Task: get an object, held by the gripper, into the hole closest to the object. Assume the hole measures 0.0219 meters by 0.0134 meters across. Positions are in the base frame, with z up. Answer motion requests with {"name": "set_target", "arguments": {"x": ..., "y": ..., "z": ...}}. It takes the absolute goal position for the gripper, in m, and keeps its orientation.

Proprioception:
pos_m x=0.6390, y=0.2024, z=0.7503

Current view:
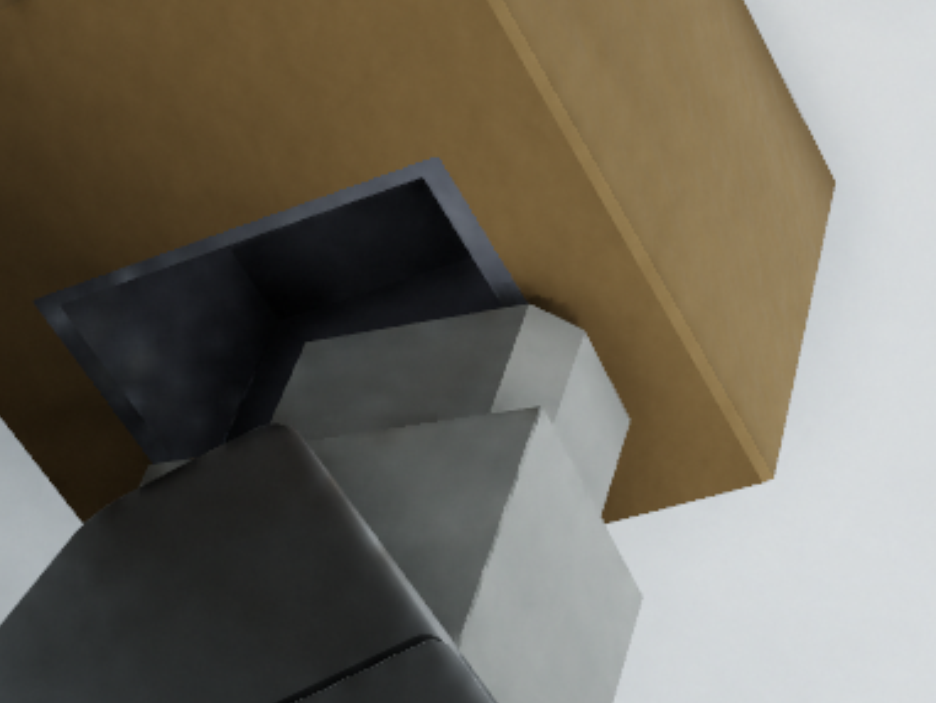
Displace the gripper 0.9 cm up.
{"name": "set_target", "arguments": {"x": 0.6390, "y": 0.2024, "z": 0.7593}}
